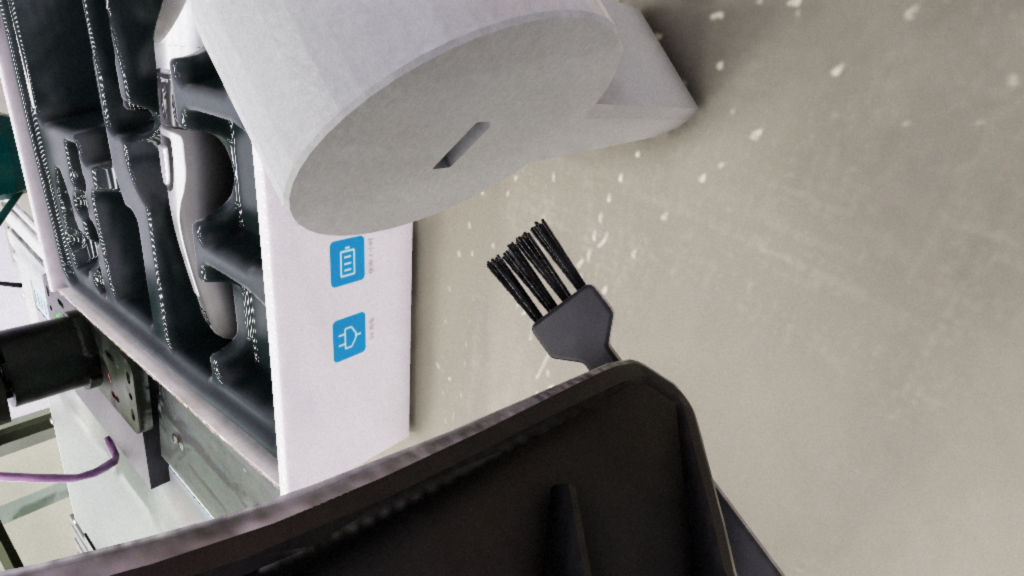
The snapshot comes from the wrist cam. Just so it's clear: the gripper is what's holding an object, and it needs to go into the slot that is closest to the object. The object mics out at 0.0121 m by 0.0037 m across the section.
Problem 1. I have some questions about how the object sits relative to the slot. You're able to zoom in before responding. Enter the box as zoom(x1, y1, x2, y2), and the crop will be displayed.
zoom(310, 90, 690, 470)
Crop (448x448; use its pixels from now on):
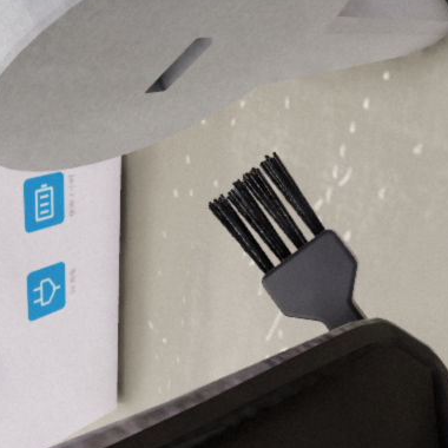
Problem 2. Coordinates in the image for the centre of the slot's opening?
[180, 66]
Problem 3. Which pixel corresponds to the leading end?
[239, 176]
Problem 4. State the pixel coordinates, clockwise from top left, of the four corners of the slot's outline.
[196, 38], [219, 36], [165, 90], [143, 93]
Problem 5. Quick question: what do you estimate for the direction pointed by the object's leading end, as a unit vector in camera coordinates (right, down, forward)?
[-0.58, -0.80, 0.12]
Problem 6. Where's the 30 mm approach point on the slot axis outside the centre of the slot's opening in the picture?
[285, 262]
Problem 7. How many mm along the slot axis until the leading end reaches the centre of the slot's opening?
16.6 mm
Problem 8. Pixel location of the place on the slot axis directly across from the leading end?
[237, 172]
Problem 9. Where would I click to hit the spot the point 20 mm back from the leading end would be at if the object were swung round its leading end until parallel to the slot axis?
[309, 307]
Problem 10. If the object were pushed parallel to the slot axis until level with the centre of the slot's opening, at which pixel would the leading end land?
[183, 72]
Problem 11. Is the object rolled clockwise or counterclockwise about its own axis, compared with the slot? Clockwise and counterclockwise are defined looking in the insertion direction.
Clockwise
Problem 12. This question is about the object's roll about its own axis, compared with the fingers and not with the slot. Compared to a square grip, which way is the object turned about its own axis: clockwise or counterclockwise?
Clockwise
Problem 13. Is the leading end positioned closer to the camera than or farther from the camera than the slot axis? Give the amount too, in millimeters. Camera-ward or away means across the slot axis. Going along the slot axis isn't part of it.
Farther, 2.7 mm
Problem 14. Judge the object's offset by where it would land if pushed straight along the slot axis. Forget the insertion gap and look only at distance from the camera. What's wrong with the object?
Too far from the camera.
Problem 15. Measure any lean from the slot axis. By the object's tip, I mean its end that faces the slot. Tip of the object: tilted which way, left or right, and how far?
8° to the left
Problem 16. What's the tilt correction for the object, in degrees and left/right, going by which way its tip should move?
8° right
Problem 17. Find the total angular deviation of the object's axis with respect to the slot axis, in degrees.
8°
